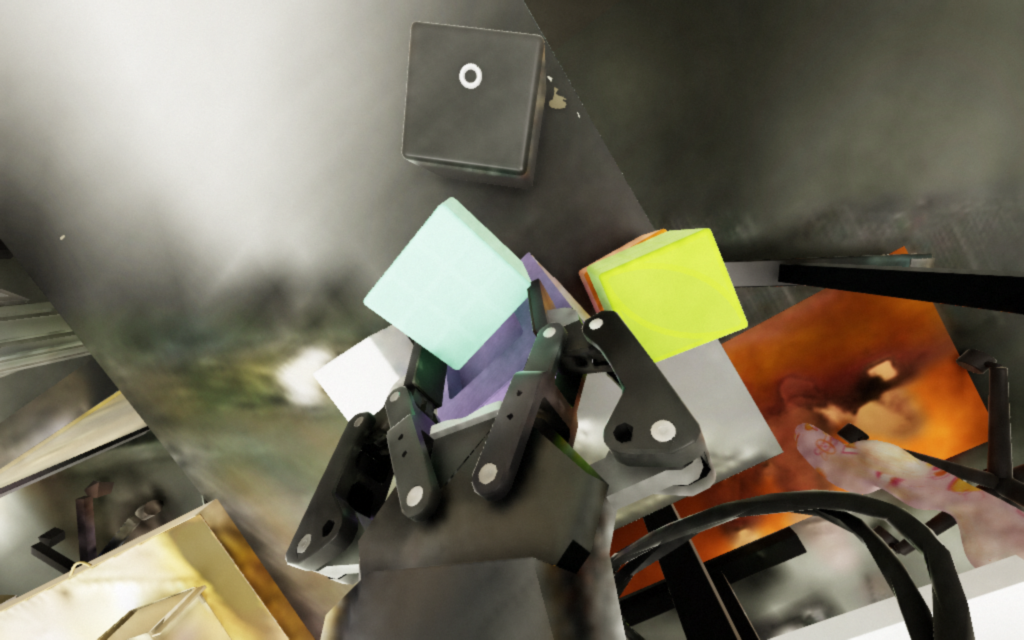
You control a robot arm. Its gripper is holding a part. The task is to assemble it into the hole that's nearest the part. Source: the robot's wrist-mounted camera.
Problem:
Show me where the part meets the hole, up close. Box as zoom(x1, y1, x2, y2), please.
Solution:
zoom(390, 180, 700, 490)
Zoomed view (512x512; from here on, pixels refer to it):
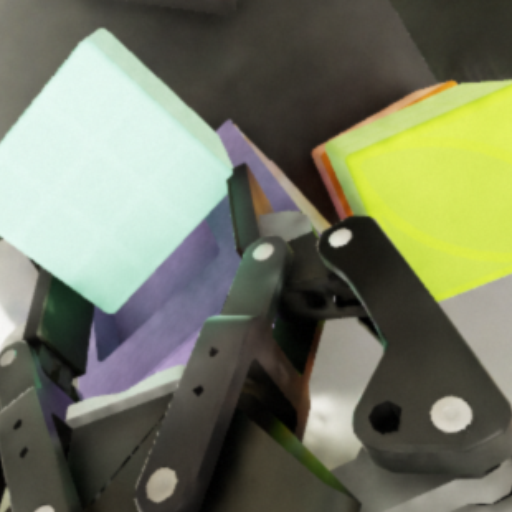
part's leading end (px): (171, 220)
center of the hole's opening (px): (146, 266)
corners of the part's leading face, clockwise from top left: (221, 138), (242, 180), (112, 318), (120, 249)
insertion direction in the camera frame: [0.66, 0.55, 0.51]
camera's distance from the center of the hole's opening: 23.1 cm
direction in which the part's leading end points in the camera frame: [0.74, 0.60, 0.31]
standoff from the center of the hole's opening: 15.2 mm
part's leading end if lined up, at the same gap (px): (117, 245)
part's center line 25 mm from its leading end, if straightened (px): (118, 176)
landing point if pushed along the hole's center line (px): (200, 244)
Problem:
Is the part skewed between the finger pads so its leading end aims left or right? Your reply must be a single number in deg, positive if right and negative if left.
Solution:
19
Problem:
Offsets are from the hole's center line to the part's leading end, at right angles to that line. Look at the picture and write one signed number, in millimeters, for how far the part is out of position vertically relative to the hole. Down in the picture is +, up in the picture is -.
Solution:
-18.9 mm
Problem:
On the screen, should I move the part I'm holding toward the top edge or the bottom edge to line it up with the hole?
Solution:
bottom
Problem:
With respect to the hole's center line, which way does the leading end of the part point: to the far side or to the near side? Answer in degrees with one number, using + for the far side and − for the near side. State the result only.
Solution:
-13
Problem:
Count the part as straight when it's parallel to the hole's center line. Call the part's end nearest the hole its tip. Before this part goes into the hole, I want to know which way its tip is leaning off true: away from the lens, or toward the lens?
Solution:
Toward the lens
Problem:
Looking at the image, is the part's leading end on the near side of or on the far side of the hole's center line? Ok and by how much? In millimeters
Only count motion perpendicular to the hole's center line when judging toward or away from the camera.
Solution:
near side, 22.2 mm
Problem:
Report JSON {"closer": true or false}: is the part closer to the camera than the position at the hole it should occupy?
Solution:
{"closer": true}
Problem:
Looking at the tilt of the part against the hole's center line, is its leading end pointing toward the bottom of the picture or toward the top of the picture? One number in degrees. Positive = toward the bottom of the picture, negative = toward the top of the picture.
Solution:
0
